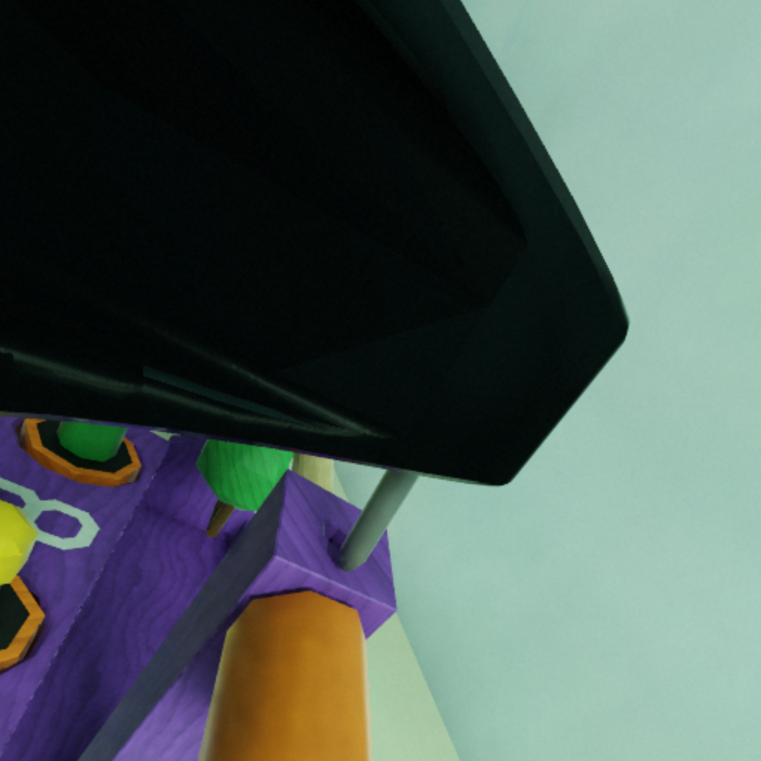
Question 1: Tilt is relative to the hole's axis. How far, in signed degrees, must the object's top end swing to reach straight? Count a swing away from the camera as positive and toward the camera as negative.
+4°
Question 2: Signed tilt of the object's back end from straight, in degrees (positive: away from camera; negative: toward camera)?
-4°
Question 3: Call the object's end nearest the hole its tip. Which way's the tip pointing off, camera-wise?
Away from the camera.
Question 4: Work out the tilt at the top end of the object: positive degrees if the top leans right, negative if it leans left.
-9°
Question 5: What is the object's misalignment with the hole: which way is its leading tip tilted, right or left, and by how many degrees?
Right, 9 degrees
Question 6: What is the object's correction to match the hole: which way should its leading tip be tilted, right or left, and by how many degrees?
Left, 9 degrees
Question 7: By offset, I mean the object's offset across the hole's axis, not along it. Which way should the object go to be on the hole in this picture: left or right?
left
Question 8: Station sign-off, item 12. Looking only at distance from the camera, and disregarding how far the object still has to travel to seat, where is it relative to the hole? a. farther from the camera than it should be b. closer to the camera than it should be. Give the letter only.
b
